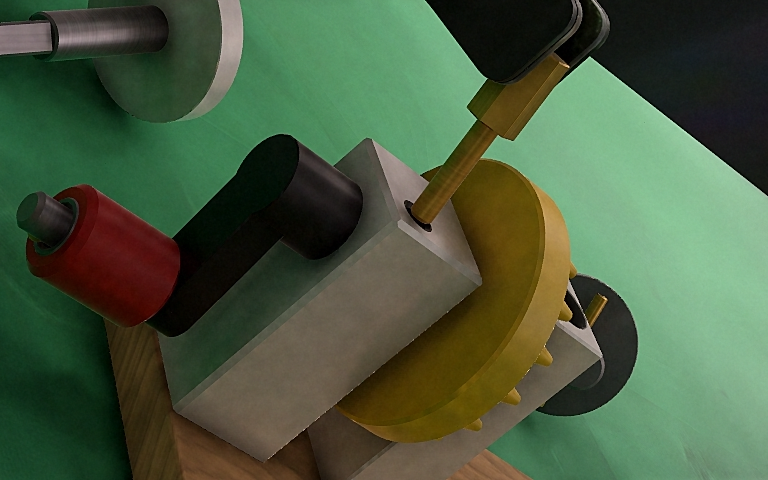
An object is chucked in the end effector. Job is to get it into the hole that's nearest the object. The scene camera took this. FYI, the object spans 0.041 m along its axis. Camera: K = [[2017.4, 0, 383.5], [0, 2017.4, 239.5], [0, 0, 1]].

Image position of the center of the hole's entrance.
(418, 216)

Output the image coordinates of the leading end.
(418, 218)

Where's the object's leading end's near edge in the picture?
(416, 219)

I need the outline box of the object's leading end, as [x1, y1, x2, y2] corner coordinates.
[408, 210, 429, 226]

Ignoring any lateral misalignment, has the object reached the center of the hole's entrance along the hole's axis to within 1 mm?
Yes

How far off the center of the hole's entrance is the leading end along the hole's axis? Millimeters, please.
0.9 mm

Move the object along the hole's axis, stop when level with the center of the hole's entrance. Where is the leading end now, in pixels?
(415, 221)

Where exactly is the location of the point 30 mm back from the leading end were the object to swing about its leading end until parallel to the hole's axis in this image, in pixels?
(534, 120)

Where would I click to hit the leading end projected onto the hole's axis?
(421, 213)

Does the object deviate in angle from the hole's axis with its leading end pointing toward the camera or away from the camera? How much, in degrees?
Toward, 5°

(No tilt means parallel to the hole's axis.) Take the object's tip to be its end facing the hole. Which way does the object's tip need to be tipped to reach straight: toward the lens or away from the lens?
Away from the lens, by 5°.

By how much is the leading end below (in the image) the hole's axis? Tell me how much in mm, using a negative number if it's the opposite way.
0.4

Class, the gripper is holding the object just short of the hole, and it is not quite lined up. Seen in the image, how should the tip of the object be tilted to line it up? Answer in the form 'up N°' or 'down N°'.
up 13°

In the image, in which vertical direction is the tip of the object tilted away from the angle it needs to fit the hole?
Down

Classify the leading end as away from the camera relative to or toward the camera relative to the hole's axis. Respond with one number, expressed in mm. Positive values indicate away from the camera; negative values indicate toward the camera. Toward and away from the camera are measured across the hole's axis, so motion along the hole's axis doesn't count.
-3.6
